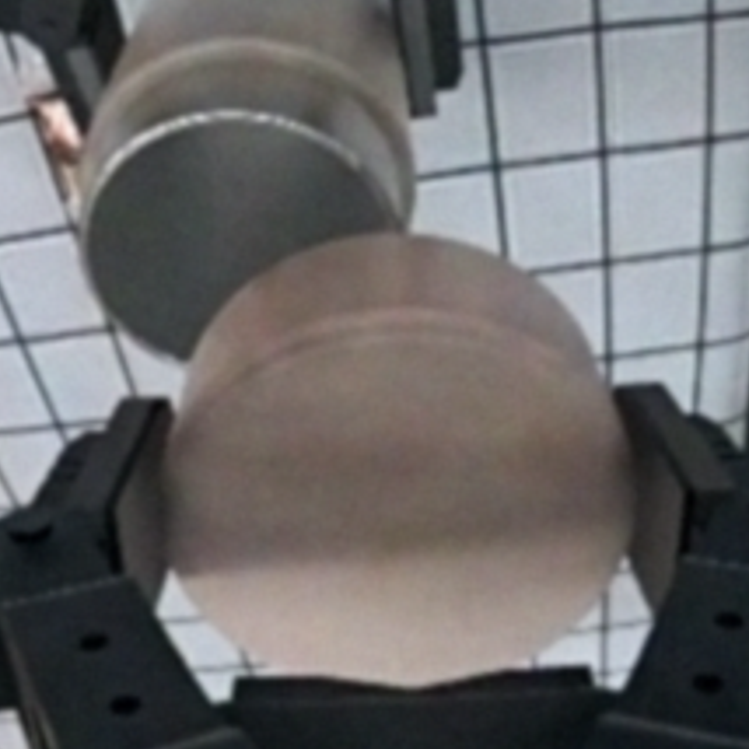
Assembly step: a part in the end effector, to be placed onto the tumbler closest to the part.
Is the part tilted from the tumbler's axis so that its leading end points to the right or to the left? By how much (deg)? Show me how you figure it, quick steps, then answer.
Leading end at (393, 427)
20 mm back along its center line: (397, 508)
If it were straight, that would be at (399, 529)
The difference has a component of 3.7 px to the left
At about 7.36 px/mm, that's 3.7 / 7.36 = 0.5 mm
Its rear end leans asin(0.5 / 20) = 1° that way, so its leading end points to the right
Answer: 1 degree right
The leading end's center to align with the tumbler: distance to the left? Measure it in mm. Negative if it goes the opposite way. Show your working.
Leading end at (393, 427), tumbler at (237, 258)
Gap along the axis ≈ 33.1 mm
Pushed straight on, it lands at (385, 294)
Its miss has a component of 149.1 px to the right
Scale that way ≈ 5.81 px/mm
Offset = 149.1 / 5.81 = 25.7 mm
Answer: 25.7
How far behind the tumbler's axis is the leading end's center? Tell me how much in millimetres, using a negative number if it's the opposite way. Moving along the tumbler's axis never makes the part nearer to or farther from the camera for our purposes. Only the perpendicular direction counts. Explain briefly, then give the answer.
Leading end at (393, 427), tumbler at (237, 258)
Gap along the axis ≈ 33.1 mm
Pushed straight on, it lands at (385, 294)
Its miss has a component of 31.2 px away from the viewer
Scale that way ≈ 4.69 px/mm
Offset = 31.2 / 4.69 = 6.7 mm
Answer: 6.7
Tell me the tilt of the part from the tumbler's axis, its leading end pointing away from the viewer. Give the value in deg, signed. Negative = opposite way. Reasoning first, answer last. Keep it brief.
If it were straight, the part would be seen about 44° from end-on
It's seen about 33° from end-on
Its rear end leans 44 - 33 = 11° toward the viewer, so its leading end points away from the viewer
Answer: 11
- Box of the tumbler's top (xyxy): [75, 111, 404, 382]
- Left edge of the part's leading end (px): (182, 418)
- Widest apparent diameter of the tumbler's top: 329 px
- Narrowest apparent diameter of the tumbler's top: 269 px
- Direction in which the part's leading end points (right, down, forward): [-0.01, -0.42, 0.91]
